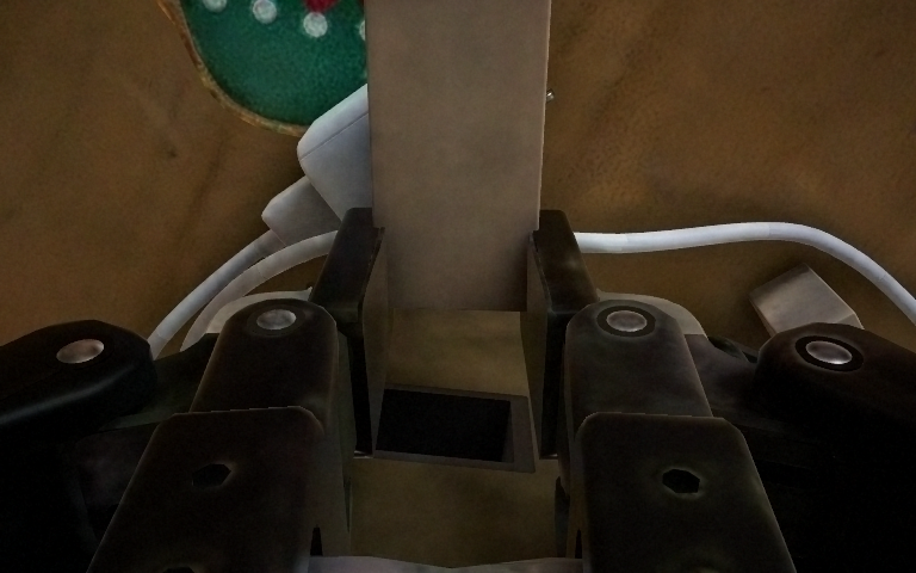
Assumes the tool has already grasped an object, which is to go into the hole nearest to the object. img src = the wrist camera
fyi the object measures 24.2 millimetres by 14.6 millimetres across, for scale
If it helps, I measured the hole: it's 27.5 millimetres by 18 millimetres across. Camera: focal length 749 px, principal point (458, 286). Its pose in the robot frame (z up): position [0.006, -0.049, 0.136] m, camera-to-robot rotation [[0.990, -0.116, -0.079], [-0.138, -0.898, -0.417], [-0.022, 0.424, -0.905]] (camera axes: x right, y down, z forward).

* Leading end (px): (457, 290)
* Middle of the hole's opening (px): (433, 422)
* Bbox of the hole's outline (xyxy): [345, 386, 514, 463]
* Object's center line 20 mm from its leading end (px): (458, 170)
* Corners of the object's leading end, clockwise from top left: (388, 270), (530, 274), (534, 313), (376, 308)
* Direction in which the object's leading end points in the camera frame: [-0.01, 0.91, 0.42]
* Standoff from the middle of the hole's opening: 24 mm
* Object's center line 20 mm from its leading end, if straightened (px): (470, 171)
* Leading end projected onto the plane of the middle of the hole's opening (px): (443, 414)
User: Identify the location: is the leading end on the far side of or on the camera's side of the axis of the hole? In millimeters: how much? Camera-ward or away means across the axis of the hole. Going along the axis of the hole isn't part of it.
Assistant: 3 mm to the far side
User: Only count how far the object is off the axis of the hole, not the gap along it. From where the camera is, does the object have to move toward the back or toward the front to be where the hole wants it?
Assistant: front
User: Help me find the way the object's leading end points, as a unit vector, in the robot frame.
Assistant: [-0.15, -0.99, 0.01]
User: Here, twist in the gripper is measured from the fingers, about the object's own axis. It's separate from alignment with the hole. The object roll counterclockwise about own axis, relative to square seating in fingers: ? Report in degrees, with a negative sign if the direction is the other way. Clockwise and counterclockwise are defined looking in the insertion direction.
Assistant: -3
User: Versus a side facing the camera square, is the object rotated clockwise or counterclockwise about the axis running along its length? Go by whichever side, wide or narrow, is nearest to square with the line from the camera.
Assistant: Clockwise
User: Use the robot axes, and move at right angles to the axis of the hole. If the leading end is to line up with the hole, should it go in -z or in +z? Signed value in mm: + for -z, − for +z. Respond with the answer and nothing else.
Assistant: -3
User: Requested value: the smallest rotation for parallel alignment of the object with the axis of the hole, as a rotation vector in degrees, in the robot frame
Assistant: [1, 0, -5]
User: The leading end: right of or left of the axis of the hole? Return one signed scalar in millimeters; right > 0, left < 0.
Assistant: 2
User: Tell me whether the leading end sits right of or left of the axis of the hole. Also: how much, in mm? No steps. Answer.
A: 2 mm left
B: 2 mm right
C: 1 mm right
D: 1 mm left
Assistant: B
